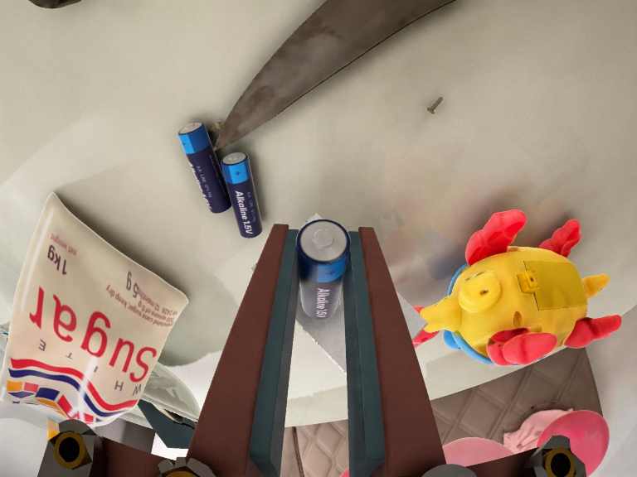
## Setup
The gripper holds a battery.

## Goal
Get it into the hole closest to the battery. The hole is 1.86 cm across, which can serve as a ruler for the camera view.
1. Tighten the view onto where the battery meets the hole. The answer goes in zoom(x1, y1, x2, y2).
zoom(240, 210, 380, 350)
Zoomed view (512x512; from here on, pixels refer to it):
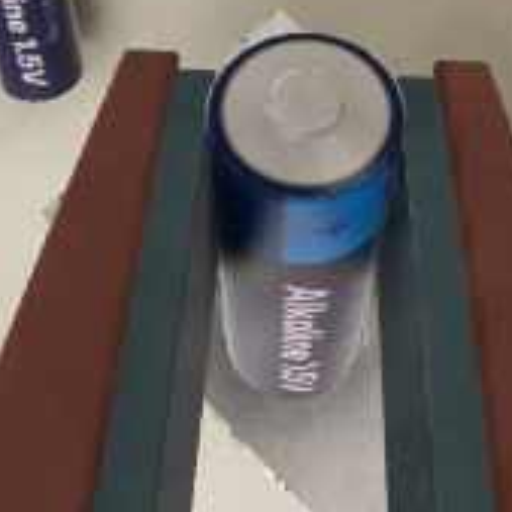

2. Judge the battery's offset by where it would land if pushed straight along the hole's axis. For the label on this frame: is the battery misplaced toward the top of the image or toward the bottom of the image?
Bottom

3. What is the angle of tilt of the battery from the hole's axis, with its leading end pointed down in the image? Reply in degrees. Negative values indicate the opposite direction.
+10

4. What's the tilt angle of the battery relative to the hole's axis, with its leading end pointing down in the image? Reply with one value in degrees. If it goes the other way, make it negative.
+10
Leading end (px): (291, 340)
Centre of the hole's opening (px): (298, 298)
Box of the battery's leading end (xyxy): [227, 280, 356, 401]
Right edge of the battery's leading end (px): (356, 340)
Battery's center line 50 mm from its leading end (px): (306, 101)
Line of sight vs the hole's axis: 11°

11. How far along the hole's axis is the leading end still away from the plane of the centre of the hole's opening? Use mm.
Can't tell exactly from nearly end-on: roughly 0 to 8 mm. A look from the side would help.
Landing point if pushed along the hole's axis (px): (291, 344)
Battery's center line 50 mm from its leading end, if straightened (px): (294, 221)
